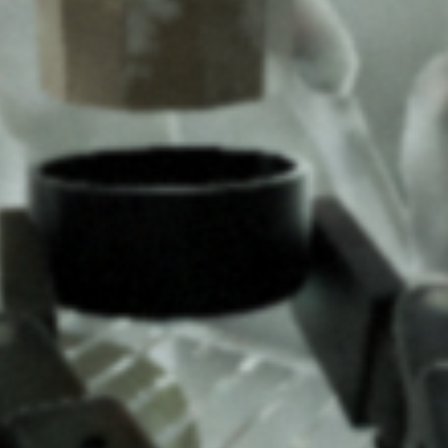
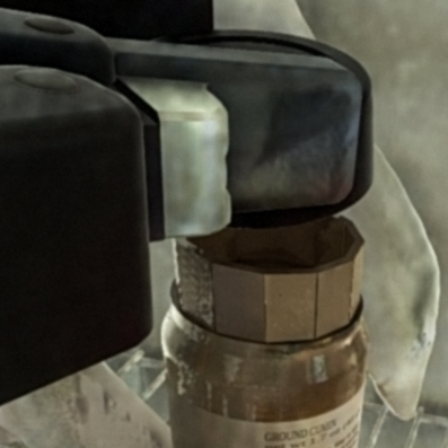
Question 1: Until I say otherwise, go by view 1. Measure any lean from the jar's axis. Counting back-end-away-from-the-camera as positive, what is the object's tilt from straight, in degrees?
-11 degrees

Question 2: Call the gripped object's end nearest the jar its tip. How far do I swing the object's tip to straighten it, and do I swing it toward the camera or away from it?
11°, toward the camera

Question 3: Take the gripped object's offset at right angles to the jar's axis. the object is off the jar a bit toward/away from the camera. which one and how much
toward, 2.6 mm

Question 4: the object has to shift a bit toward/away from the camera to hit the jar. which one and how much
away, 2.6 mm

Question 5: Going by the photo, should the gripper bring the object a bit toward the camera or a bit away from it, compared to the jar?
A bit away from the camera, 2.6 mm.
